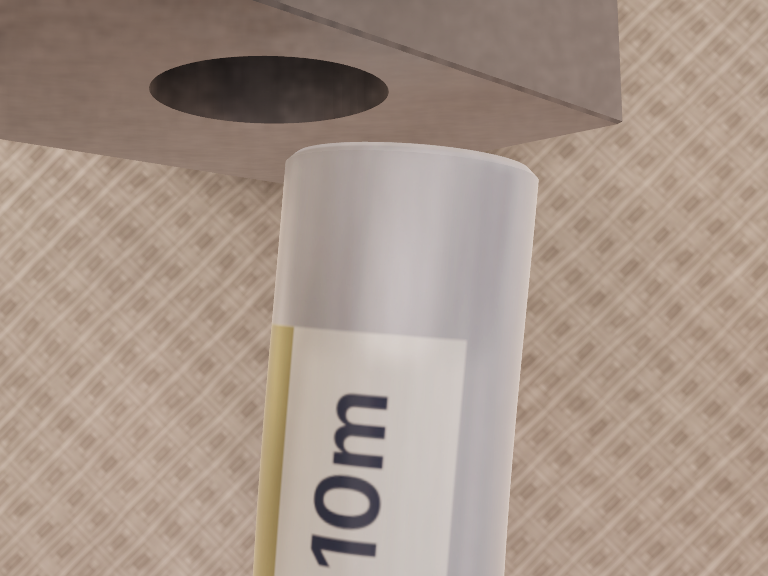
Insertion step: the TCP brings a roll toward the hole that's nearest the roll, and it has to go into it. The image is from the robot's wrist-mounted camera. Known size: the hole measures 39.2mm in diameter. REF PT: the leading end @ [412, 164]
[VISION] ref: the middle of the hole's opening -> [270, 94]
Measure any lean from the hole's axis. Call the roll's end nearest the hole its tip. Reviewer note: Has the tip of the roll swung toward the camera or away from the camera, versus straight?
The tip has swung 3° toward the camera.
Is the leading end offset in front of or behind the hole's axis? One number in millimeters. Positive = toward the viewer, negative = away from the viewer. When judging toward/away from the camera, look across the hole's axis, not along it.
14.3
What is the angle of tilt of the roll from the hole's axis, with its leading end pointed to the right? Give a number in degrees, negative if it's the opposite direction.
6
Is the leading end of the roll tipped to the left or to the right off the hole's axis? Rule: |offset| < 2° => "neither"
right
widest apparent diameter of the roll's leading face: 253 px
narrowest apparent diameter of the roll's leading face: 43 px
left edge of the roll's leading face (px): [285, 153]
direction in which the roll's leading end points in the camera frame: [0.08, -1.00, 0.03]
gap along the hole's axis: 15.1 mm
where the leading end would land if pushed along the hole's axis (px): [409, 65]
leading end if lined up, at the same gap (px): [272, 184]
